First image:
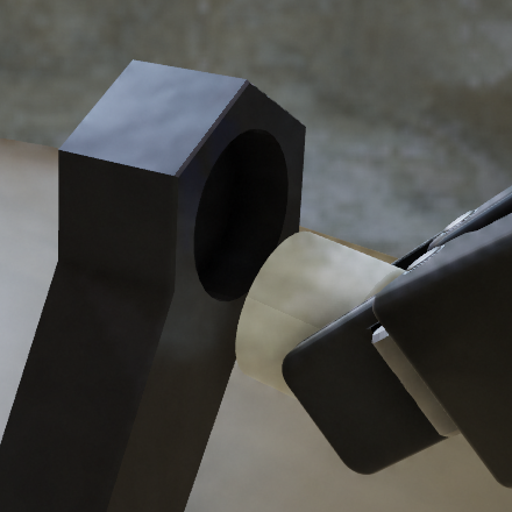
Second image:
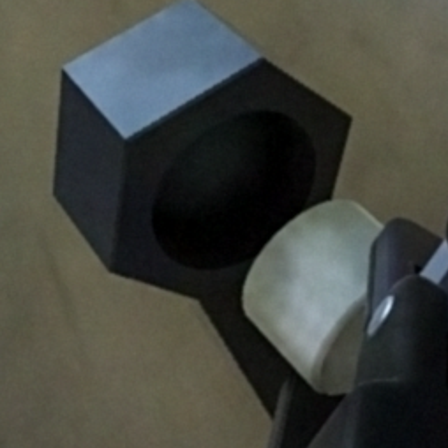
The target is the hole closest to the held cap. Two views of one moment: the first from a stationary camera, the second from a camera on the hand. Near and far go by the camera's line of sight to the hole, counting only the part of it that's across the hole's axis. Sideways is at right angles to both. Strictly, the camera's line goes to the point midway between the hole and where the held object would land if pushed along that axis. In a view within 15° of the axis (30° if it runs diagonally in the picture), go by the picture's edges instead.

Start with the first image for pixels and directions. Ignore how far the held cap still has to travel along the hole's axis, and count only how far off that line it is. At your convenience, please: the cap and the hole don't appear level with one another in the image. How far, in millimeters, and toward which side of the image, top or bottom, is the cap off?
Toward the bottom, 13 mm
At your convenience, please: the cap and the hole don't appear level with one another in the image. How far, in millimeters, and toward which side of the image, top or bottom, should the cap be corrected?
Toward the top, 13 mm
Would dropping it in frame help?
No
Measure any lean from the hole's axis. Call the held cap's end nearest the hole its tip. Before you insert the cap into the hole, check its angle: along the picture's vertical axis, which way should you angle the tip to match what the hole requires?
Down
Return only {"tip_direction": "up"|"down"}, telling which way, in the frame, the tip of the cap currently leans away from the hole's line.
{"tip_direction": "up"}
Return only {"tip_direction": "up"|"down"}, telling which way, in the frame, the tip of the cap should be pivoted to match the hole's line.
{"tip_direction": "down"}
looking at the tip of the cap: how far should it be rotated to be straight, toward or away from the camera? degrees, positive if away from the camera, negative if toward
+2°
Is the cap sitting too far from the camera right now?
Yes
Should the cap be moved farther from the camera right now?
No
